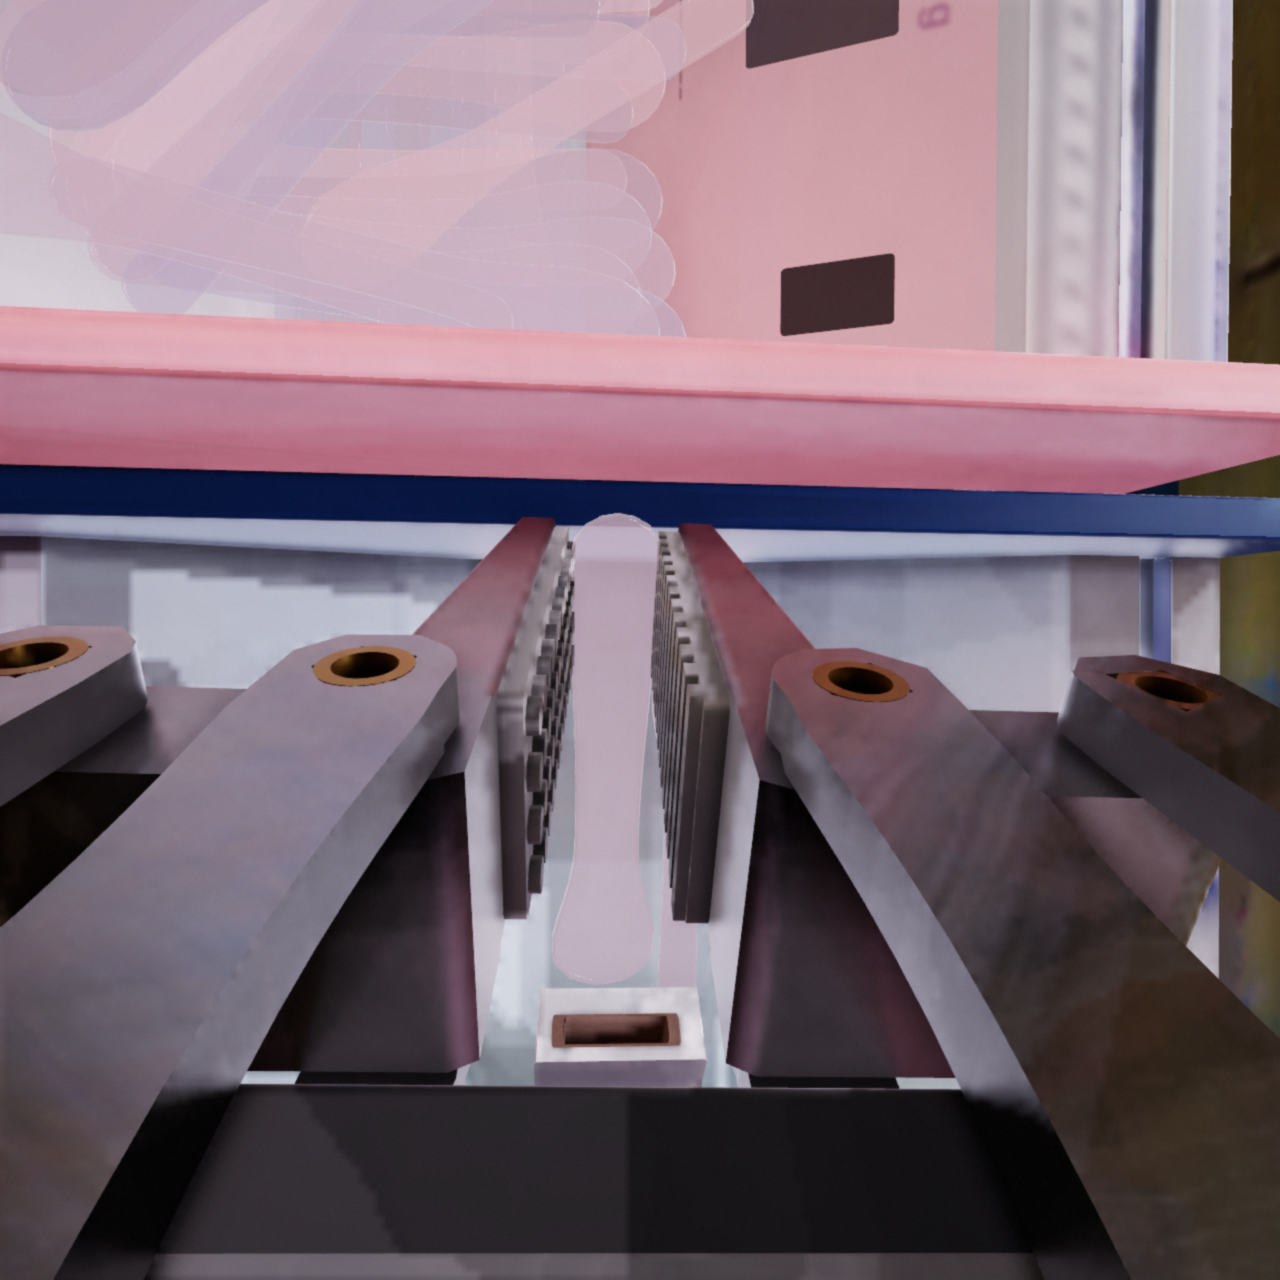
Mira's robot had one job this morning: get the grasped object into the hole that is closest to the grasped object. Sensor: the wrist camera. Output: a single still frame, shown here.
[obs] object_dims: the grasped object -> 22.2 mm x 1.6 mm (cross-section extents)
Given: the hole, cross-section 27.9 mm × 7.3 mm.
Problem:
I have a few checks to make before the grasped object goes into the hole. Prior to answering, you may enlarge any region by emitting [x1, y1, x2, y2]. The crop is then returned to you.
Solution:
[430, 630, 910, 1110]
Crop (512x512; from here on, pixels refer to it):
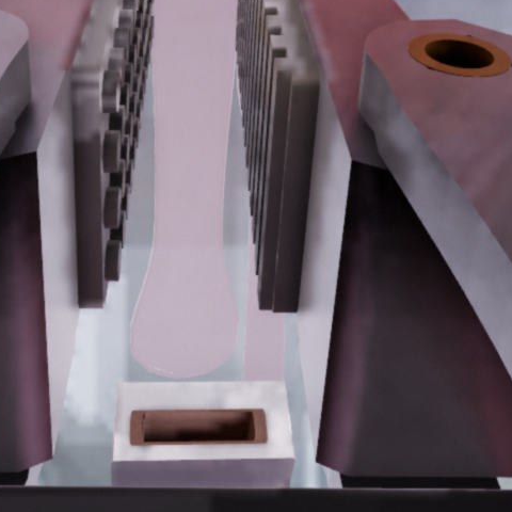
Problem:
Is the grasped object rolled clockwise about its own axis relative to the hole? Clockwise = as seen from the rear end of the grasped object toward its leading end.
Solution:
No
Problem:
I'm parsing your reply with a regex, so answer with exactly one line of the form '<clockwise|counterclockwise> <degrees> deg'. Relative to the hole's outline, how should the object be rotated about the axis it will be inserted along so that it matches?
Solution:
clockwise 2 deg
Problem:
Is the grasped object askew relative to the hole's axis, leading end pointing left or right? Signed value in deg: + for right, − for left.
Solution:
+1
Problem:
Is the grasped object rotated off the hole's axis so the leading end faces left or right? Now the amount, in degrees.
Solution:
Right, 1°
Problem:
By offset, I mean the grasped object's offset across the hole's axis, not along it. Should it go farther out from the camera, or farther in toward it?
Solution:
Farther out from the camera, 8 mm.
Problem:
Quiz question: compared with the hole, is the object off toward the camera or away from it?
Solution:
Toward it
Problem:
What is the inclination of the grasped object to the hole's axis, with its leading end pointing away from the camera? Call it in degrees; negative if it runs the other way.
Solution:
+5
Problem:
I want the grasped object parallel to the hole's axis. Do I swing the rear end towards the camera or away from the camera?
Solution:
Away
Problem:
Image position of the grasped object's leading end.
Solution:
(183, 375)
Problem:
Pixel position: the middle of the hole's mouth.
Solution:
(198, 426)
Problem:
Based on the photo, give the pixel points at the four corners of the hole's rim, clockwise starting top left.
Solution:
(142, 413), (253, 411), (255, 440), (141, 442)
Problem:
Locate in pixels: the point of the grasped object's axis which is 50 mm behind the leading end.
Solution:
(188, 233)
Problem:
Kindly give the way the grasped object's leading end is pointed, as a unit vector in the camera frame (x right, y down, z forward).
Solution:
[-0.05, 0.79, 0.61]
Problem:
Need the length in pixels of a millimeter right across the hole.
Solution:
4.0
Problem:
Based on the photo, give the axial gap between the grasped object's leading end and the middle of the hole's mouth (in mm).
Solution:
33 mm
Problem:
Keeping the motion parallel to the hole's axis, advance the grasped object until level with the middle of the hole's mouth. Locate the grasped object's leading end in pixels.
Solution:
(177, 455)
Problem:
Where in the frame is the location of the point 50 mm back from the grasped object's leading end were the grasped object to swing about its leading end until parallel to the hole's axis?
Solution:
(194, 213)
